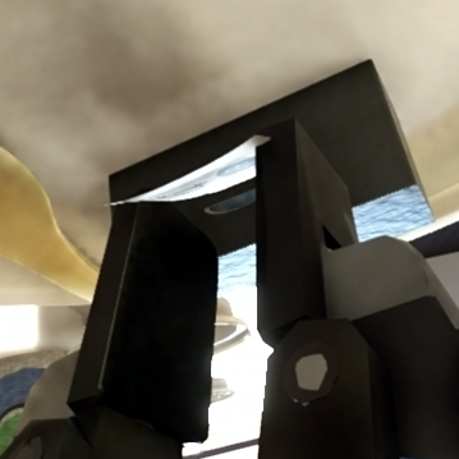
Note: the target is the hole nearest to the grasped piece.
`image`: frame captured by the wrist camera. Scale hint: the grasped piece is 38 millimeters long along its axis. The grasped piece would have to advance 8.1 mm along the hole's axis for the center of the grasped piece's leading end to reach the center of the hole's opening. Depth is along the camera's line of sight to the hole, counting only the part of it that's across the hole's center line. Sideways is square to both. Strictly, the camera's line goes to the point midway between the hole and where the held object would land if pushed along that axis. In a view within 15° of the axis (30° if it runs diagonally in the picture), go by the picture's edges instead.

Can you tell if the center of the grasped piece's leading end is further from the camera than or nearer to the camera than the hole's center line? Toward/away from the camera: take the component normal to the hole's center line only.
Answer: nearer
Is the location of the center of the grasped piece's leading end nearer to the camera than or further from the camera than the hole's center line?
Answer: nearer
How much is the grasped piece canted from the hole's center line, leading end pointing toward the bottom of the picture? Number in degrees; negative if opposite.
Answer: -13.3
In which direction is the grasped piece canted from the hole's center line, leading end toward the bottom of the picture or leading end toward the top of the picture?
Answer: up
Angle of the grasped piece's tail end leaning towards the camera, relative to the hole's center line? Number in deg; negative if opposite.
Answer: 21.0
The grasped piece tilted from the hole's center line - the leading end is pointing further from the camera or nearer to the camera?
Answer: further
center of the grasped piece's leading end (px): (260,171)
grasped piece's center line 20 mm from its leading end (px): (224,173)
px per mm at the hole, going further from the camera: 3.6
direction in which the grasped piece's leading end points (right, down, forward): [0.24, -0.08, 0.97]
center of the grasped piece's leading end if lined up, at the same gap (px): (244,180)
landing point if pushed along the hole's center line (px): (275,184)
